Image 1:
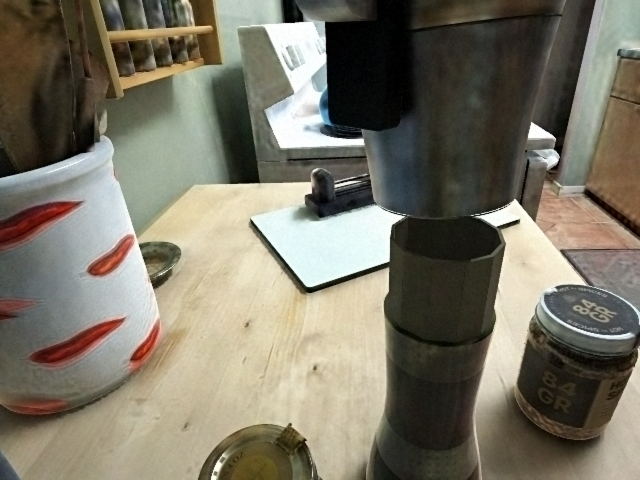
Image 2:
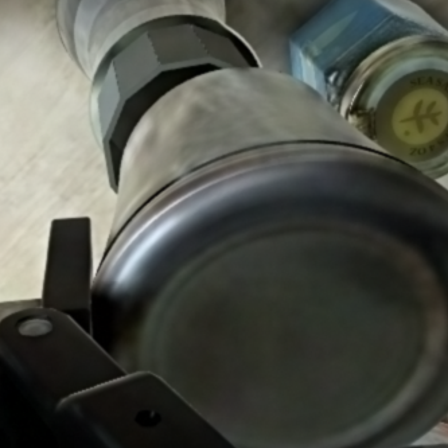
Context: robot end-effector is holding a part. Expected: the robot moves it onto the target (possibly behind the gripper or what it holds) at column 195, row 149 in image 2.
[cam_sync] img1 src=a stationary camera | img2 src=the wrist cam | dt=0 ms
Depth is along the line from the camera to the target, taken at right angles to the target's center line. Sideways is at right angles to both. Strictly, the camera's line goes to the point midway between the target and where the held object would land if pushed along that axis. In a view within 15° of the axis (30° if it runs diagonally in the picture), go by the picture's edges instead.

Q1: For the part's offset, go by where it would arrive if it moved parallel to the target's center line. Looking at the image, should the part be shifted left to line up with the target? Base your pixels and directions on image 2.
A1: Yes
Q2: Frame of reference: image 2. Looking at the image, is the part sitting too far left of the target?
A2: No
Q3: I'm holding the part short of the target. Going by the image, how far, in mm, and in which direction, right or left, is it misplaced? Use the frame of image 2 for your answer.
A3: 5 mm, right
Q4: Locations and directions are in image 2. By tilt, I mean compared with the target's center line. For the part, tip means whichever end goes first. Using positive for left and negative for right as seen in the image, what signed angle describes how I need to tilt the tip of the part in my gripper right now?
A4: 3°
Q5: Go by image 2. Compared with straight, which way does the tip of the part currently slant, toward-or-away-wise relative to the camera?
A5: Toward the camera
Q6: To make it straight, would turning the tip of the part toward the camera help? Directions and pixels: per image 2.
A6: No
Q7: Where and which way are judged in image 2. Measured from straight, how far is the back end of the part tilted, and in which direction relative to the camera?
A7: 4°, away from the camera
